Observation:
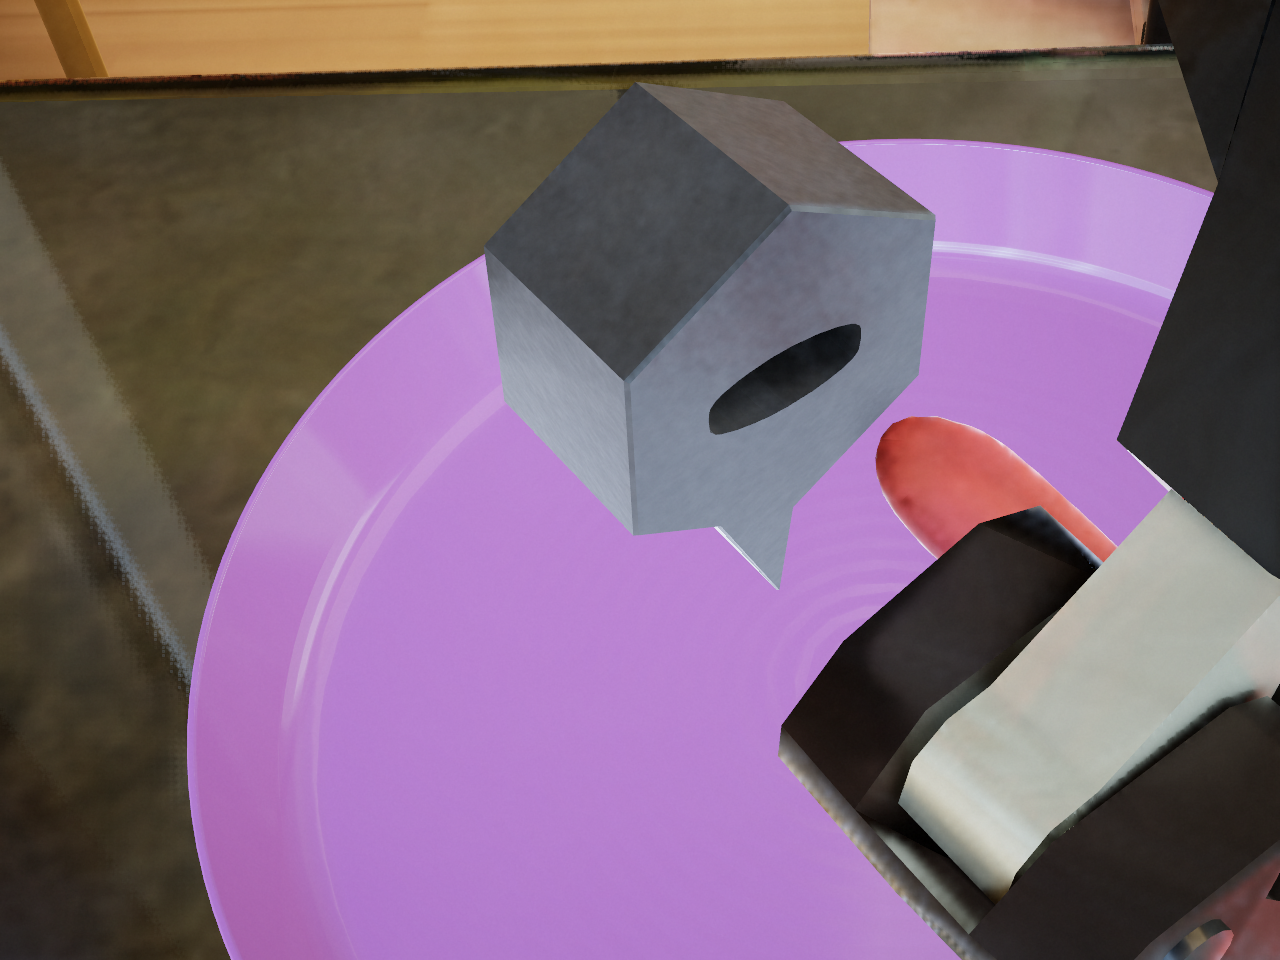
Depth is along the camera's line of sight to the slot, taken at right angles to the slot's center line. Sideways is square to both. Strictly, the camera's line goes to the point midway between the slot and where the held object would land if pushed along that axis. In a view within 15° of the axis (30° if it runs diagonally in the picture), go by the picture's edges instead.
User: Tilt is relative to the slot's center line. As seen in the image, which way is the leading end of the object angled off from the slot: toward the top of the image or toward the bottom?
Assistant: top

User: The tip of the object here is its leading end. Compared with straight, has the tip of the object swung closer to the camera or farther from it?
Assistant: closer

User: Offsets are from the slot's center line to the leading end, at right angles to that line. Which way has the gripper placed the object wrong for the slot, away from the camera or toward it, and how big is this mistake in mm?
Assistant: Away from the camera, 13 mm.

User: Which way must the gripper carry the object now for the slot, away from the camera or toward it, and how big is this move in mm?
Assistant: Toward the camera, 13 mm.

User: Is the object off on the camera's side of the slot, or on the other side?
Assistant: the other side
